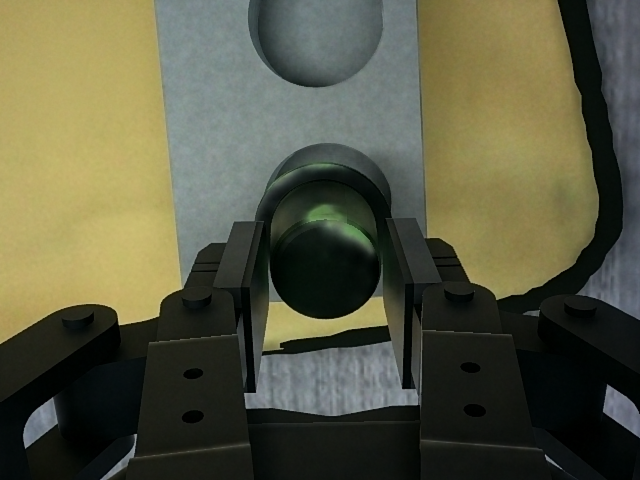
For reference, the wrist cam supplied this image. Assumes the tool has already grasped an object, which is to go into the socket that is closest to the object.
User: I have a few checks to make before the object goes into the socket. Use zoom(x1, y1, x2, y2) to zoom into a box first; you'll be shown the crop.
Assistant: zoom(180, 90, 480, 390)
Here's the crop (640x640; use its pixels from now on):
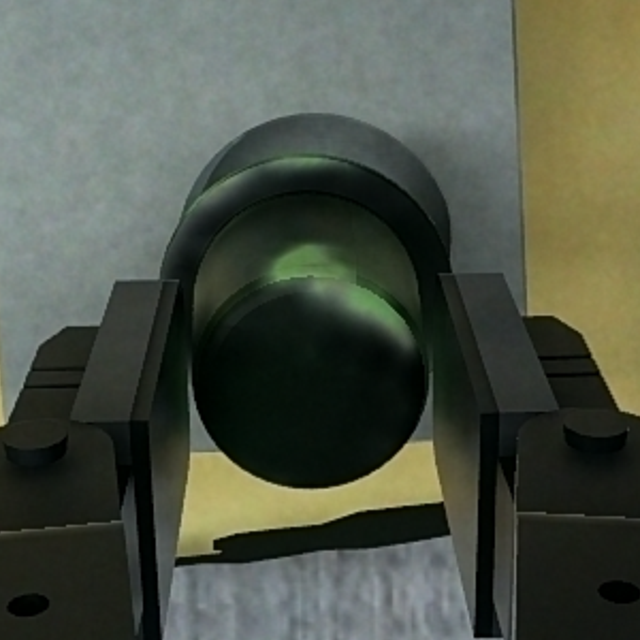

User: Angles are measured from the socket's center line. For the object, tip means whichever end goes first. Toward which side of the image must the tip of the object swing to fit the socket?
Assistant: Right

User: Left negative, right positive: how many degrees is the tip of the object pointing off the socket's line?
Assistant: -5°

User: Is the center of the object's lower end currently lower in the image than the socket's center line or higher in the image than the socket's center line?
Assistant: Lower

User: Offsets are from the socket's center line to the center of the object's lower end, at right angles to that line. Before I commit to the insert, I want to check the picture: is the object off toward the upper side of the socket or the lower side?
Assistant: It's off toward the lower side in the picture.

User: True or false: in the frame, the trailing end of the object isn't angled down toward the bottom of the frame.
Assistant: False

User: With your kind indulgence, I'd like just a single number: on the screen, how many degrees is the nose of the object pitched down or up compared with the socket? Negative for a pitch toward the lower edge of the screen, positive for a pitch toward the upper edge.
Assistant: +10°

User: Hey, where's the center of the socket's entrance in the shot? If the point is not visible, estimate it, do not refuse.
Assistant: (315, 253)

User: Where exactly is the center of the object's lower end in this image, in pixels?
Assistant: (305, 297)

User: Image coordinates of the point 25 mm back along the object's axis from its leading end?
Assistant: (310, 374)

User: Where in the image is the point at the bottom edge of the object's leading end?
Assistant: (305, 432)

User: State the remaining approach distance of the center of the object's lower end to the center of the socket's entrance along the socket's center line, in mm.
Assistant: Can't tell exactly when looking along the axis: probably 12 to 33 mm. A side view would settle it.

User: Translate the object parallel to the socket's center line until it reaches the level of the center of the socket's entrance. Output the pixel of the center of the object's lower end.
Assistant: (316, 272)

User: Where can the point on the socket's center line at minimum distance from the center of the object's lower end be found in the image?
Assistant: (304, 276)
